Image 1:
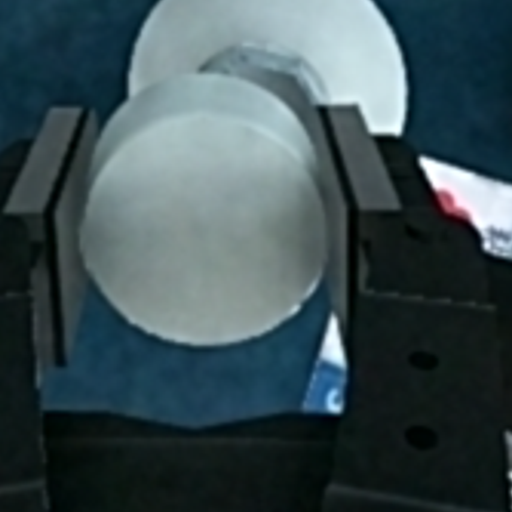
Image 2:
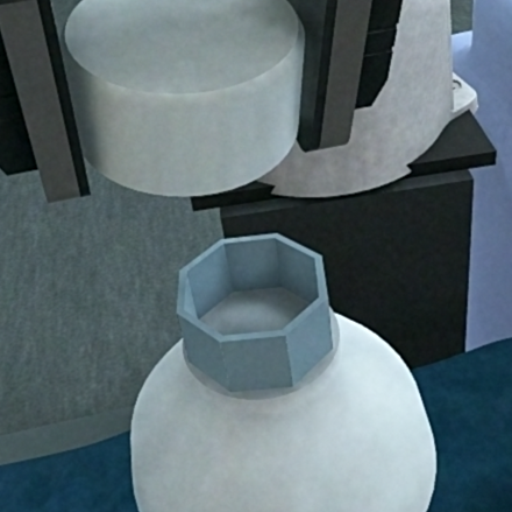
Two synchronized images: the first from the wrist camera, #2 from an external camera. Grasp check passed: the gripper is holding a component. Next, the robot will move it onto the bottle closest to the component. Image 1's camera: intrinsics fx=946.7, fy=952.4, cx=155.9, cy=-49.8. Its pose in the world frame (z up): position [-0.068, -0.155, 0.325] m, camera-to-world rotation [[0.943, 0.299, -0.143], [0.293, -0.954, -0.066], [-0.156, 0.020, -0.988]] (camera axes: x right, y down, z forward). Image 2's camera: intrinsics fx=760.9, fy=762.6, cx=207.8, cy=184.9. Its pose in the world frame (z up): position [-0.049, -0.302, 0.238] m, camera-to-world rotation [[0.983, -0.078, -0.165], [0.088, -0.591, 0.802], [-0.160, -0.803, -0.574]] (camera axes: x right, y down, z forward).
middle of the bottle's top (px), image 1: (252, 131)
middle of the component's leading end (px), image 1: (203, 182)
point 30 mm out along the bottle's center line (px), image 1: (242, 169)
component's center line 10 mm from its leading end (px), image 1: (204, 211)
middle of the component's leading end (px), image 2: (186, 118)
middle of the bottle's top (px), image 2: (250, 283)
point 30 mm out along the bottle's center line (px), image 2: (227, 154)
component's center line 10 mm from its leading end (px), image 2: (184, 67)
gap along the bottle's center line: 38.7 mm
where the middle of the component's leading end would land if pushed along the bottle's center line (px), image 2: (222, 291)
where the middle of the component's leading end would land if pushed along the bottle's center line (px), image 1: (224, 131)
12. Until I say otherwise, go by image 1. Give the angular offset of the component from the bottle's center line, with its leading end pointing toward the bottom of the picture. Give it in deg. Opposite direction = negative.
-10
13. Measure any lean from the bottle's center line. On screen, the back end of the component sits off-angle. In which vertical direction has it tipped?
Down
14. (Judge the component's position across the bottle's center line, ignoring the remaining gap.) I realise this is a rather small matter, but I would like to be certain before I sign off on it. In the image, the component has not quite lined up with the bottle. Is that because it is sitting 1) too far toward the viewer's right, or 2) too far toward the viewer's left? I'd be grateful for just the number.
2
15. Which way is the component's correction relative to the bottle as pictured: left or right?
Right
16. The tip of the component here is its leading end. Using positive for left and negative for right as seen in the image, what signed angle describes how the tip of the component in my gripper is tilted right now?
6°
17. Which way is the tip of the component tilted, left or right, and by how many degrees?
Left, 6 degrees
